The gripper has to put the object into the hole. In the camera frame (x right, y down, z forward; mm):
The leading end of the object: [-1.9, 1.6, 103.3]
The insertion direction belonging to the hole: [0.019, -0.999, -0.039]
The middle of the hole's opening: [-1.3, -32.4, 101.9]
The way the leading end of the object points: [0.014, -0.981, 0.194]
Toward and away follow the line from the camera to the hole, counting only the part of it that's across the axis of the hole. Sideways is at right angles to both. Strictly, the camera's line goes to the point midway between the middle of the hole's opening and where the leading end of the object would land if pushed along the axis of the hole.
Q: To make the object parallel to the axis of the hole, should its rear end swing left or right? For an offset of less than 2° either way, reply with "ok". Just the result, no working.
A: ok
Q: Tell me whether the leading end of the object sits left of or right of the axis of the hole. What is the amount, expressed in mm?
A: 0 mm
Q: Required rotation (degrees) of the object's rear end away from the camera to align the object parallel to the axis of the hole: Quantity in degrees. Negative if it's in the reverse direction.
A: 13
